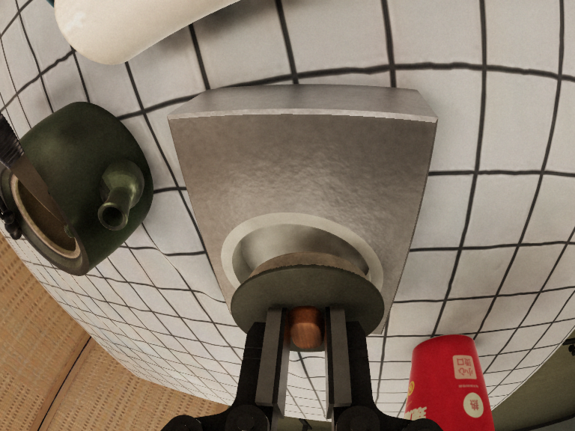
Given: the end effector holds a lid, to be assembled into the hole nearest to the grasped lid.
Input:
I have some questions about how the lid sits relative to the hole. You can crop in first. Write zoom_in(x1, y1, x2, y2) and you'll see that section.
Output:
zoom_in(110, 100, 430, 420)
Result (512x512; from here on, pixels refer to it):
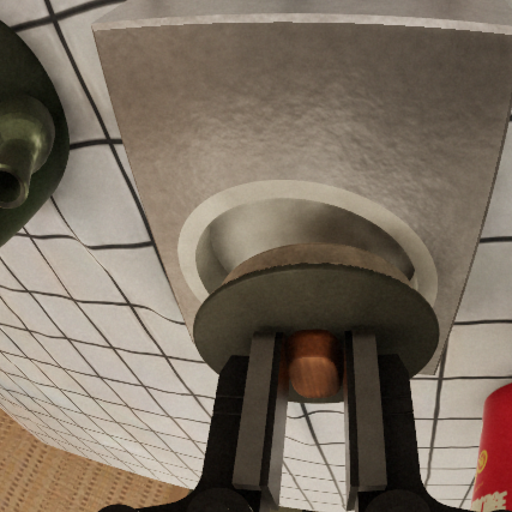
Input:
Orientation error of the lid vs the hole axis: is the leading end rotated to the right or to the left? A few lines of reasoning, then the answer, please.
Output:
Leading end at [316, 310]
20 mm back along its center line: [315, 376]
If it were straight, that would be at [302, 376]
The difference has a component of 12.5 px to the right
At about 4.24 px/mm, that's 12.5 / 4.24 = 2.9 mm
Its rear end leans asin(2.9 / 20) = 8° that way, so its leading end points to the left
Answer: left
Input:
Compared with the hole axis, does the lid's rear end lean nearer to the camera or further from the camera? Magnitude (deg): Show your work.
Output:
If it were straight, the lid would be seen about 54° from end-on
It's seen about 53° from end-on
Its rear end leans 54 - 53 = 1° nearer to the camera, so its leading end points further from the camera
Answer: nearer, 1°
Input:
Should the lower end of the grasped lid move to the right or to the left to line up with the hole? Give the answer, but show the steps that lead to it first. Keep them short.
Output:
Leading end at [316, 310], hole at [303, 285]
Gap along the axis ≈ 7.6 mm
Pushed straight in, it lands at [321, 288]
Its miss has a component of 18.2 px to the right
Scale that way ≈ 3.67 px/mm
Offset = 18.2 / 3.67 = 5.0 mm
Answer: left
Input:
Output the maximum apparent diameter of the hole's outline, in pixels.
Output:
226 px
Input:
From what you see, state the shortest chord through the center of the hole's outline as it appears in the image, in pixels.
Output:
143 px
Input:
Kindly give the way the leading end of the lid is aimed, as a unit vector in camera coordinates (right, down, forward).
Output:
[0.06, -0.61, 0.79]
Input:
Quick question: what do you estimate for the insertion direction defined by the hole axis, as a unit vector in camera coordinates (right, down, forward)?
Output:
[0.21, -0.61, 0.76]
